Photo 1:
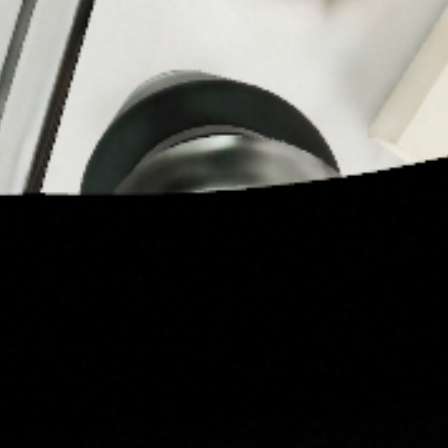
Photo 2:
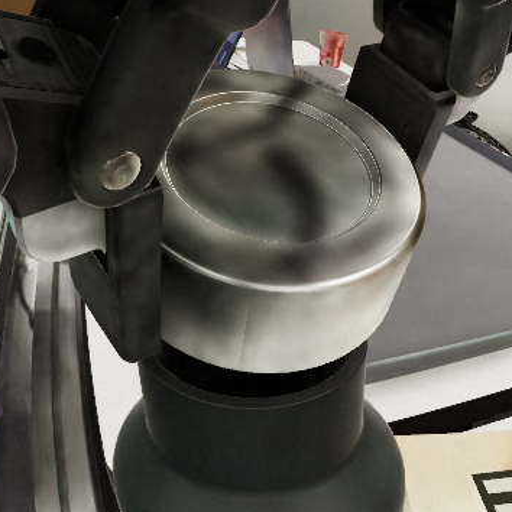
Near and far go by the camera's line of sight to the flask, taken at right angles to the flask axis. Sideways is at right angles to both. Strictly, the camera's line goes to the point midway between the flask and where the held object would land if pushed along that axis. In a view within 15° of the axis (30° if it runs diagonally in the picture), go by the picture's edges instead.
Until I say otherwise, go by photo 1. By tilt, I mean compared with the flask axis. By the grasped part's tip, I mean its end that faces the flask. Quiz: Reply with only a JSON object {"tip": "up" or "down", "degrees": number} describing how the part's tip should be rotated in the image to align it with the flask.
{"tip": "down", "degrees": 21}

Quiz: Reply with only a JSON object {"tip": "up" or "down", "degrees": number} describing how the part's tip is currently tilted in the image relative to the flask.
{"tip": "up", "degrees": 21}

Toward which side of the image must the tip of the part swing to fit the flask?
Left

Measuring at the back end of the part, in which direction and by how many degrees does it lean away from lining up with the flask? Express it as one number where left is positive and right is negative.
+4°

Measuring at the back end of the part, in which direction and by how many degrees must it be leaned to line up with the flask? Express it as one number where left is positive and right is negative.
-4°
